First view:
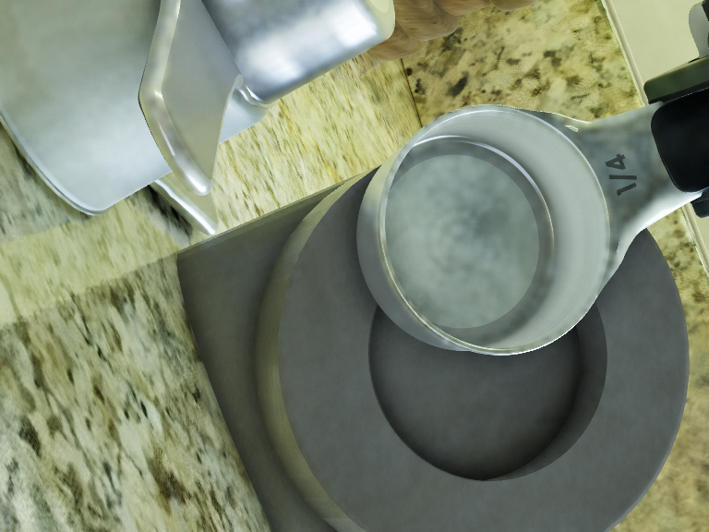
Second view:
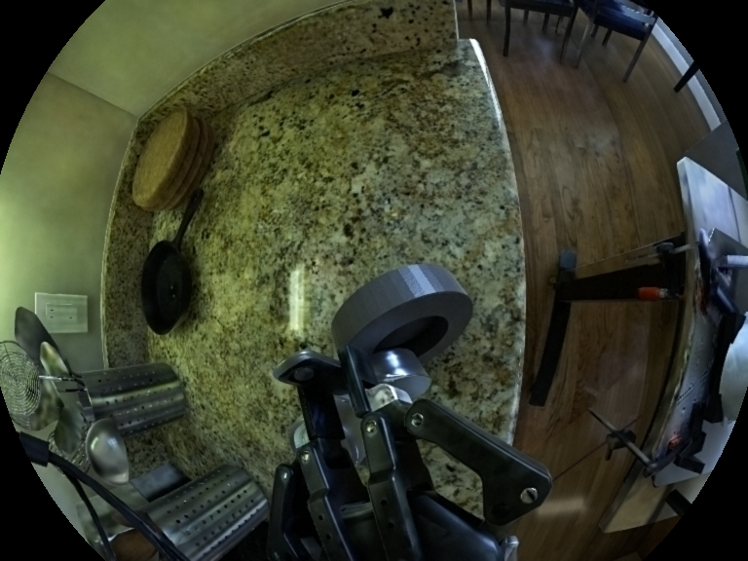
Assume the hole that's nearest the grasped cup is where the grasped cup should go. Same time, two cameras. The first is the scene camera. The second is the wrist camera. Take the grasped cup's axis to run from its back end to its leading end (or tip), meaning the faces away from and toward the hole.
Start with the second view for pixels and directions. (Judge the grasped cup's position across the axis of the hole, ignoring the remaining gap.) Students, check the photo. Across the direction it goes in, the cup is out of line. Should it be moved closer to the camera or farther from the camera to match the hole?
Closer
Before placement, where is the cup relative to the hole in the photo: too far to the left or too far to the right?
It's too far to the left.
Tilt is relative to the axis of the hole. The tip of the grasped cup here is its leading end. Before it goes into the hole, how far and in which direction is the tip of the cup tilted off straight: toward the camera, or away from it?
3° away from the camera
